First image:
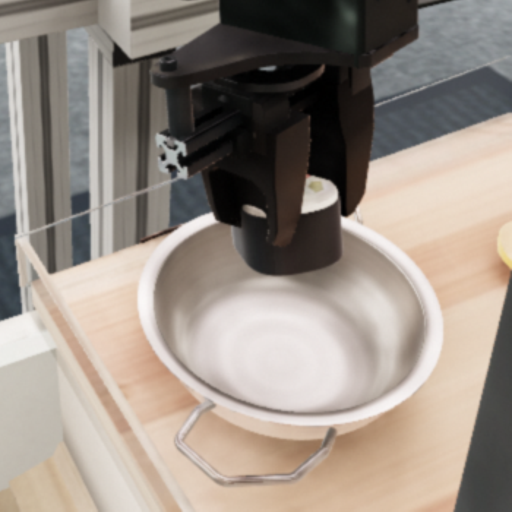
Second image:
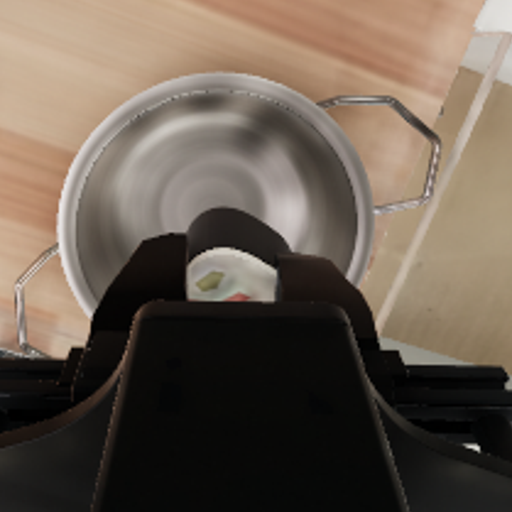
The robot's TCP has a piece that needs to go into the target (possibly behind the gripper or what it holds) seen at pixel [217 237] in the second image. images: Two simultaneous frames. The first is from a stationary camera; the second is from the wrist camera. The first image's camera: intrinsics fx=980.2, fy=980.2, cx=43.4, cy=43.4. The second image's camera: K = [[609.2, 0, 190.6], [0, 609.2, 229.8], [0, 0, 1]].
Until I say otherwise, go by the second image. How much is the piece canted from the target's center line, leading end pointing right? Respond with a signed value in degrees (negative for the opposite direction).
7
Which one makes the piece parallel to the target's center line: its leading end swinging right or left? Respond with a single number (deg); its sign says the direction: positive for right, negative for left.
-7
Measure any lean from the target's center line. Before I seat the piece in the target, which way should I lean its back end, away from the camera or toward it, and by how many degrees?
Toward the camera, by 12 degrees.
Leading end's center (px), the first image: (287, 247)
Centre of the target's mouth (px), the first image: (284, 300)
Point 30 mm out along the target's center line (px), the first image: (290, 230)
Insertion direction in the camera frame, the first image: [0.06, 0.85, 0.52]
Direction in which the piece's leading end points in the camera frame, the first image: [0.16, 0.94, 0.30]
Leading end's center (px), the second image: (226, 263)
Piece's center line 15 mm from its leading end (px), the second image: (226, 297)
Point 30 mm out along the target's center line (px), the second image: (226, 272)
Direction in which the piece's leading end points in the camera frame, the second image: [0.05, -0.50, 0.86]
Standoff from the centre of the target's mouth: 23 mm
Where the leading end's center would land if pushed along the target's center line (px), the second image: (219, 237)
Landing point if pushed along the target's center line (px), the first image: (282, 300)
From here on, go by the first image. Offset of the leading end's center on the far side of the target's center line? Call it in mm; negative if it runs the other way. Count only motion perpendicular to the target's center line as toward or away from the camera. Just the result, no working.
0
